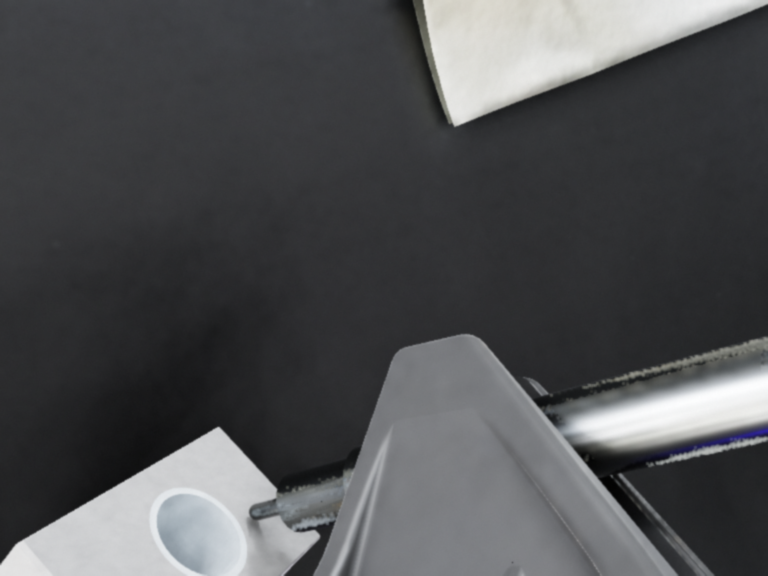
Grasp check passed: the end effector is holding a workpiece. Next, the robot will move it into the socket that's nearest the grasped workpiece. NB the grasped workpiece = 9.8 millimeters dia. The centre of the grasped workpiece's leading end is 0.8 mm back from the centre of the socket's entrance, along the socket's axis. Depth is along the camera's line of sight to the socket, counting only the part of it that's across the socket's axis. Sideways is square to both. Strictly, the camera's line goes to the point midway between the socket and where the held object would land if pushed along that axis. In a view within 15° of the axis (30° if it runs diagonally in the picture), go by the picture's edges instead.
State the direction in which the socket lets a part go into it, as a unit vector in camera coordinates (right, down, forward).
[-0.61, 0.69, 0.39]
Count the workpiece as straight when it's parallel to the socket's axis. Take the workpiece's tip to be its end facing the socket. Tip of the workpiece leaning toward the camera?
No
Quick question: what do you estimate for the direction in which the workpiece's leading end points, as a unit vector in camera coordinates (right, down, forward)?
[-0.76, 0.31, 0.58]
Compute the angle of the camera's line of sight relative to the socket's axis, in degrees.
48°
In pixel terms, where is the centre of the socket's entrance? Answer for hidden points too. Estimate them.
(199, 533)
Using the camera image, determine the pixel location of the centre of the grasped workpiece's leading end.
(251, 513)
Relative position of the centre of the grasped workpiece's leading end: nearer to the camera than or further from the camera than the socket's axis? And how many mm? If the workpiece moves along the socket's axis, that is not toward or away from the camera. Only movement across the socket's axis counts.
Further, 9.1 mm
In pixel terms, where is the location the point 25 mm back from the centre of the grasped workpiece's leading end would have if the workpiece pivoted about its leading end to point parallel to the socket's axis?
(358, 396)
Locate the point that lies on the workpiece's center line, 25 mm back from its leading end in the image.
(387, 480)
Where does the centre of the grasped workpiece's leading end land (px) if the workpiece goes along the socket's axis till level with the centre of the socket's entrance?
(248, 516)
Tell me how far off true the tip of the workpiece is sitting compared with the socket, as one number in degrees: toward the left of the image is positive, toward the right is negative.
22°
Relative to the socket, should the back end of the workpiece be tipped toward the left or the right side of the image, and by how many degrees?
Toward the left side, 22 degrees
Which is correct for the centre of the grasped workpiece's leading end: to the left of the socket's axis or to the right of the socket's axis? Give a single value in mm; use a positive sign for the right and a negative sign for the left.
3.3
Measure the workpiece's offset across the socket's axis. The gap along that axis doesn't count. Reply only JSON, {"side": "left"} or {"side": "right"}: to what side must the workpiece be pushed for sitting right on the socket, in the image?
{"side": "left"}
